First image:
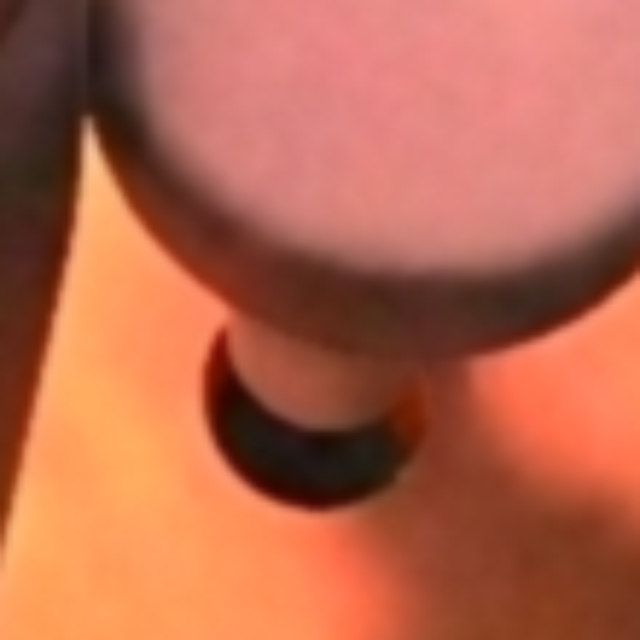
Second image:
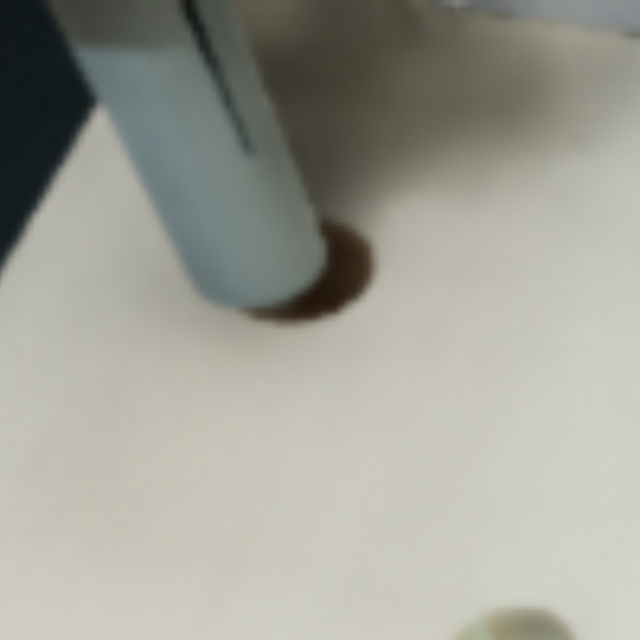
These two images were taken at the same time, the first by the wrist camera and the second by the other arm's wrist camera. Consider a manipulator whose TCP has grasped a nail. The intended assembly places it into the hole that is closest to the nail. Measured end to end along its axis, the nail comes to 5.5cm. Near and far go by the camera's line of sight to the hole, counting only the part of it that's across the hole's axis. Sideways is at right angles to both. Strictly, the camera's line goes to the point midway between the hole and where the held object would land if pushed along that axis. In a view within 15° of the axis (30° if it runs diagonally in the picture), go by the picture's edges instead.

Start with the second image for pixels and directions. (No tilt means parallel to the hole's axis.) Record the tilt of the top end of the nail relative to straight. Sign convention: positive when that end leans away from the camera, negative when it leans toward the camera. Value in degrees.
4°

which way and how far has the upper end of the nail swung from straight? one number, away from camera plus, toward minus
+4°

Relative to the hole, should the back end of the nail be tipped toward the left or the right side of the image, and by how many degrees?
Toward the right side, 2 degrees

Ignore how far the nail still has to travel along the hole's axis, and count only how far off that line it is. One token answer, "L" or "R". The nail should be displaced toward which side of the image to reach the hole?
R

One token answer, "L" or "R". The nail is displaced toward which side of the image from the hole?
L

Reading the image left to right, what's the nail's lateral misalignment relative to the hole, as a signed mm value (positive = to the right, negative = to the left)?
-3.5 mm

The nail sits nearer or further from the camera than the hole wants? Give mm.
Nearer, 0.8 mm.

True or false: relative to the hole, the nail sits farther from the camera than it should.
False

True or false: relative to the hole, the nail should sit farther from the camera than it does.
True
